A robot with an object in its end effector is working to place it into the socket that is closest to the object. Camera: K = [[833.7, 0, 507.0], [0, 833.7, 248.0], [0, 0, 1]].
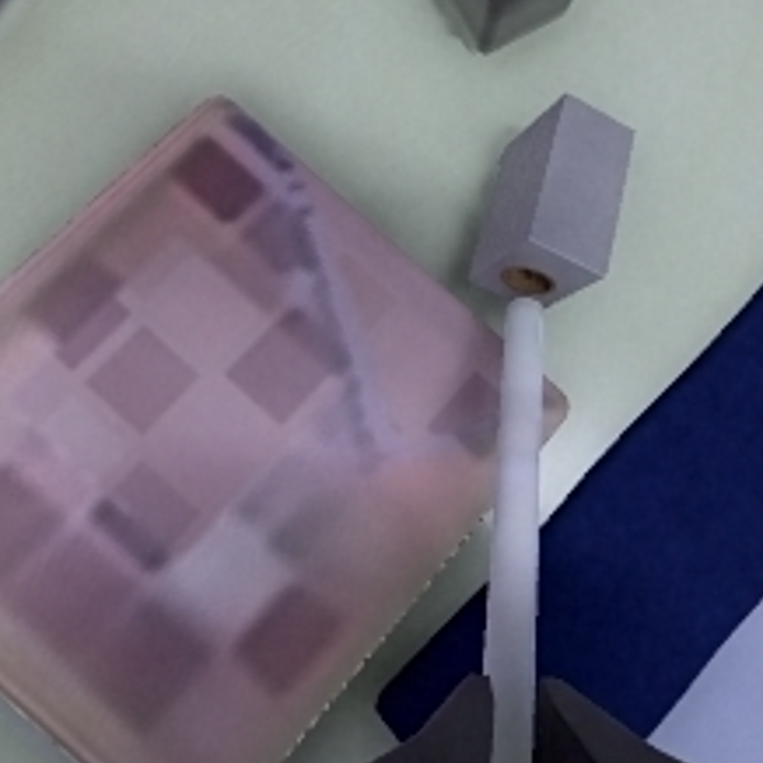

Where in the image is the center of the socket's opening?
[527, 281]
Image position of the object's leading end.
[525, 305]
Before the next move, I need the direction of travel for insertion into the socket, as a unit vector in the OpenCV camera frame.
[0.23, -0.85, 0.47]
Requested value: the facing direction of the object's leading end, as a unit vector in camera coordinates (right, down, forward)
[0.05, -0.75, 0.66]
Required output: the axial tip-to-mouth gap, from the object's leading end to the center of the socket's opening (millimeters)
3 mm
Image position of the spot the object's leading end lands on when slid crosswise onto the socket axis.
[524, 296]
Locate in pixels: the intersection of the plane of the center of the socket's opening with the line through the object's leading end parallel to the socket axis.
[529, 289]
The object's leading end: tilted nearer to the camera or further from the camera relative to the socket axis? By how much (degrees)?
further, 13°
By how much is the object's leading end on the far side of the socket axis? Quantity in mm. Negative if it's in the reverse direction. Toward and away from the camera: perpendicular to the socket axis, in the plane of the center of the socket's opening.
4
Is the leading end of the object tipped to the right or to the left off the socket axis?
left
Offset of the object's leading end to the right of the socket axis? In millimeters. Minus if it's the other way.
1
